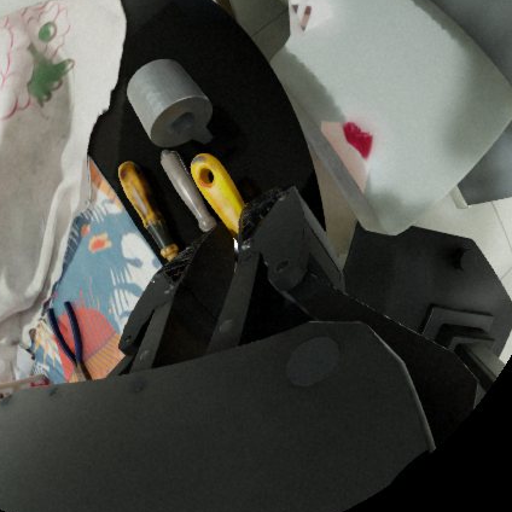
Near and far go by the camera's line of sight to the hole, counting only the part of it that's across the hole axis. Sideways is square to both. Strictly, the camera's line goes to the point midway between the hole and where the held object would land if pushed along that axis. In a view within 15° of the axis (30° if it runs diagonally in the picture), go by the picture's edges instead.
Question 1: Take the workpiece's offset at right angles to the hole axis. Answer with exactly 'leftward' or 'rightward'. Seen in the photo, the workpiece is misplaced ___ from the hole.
leftward
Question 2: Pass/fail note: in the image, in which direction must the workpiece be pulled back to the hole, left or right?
Right
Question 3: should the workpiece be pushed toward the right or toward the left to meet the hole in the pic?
toward the right
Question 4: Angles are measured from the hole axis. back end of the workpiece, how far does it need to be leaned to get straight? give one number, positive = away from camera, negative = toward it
-4°
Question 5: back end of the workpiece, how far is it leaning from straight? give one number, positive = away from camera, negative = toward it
+4°
